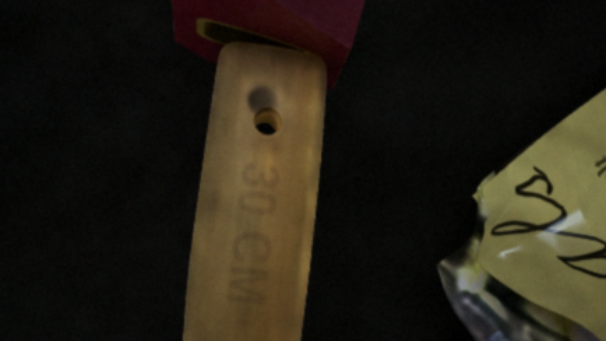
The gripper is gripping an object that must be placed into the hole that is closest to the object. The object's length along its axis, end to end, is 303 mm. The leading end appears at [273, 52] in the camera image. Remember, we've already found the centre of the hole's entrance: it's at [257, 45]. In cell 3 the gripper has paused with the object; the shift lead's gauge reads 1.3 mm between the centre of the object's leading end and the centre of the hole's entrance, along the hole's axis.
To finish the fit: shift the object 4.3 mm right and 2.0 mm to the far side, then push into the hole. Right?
Not yet. That move goes the wrong way. Swing the object's rear end 10 degrees left, pivoting on its leading end. Move the object 4.3 mm left and 2.0 mm to the far side. Then push it straight in.
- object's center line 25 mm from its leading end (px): [261, 151]
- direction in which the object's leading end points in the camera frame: [0.10, -0.94, 0.32]
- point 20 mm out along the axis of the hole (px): [232, 119]
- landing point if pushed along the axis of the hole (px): [275, 47]
